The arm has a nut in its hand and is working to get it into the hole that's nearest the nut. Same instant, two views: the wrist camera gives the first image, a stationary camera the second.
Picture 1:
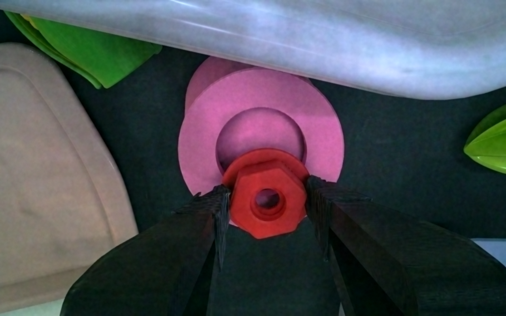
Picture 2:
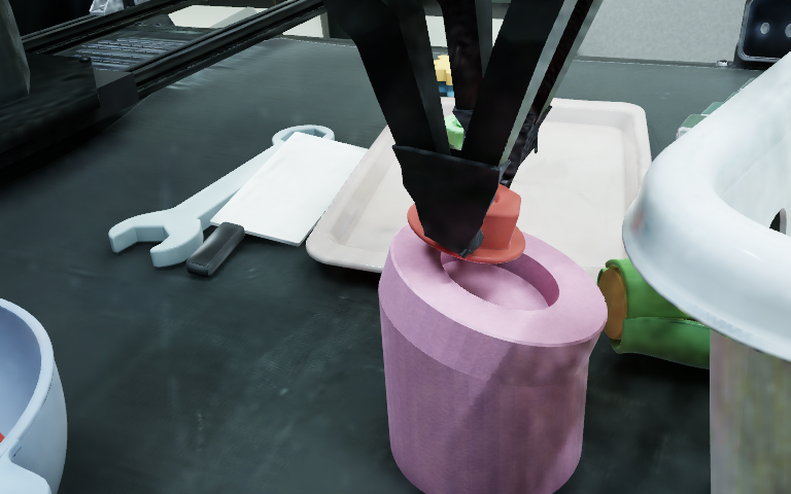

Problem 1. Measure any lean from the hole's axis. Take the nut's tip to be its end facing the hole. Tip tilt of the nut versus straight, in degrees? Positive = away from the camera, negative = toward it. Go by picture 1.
-2°
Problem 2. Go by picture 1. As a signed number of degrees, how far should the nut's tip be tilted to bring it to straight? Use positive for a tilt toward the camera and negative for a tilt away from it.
-2°
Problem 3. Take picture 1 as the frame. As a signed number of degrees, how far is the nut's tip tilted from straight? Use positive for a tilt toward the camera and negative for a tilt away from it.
+2°
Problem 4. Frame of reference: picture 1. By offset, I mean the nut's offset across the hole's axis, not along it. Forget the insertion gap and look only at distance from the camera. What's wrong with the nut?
Too far from the camera.
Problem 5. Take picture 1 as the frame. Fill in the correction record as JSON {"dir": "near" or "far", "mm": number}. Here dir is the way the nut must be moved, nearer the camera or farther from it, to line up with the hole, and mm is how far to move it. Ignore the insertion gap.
{"dir": "near", "mm": 13}
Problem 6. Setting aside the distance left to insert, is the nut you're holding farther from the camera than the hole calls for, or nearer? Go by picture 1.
Farther
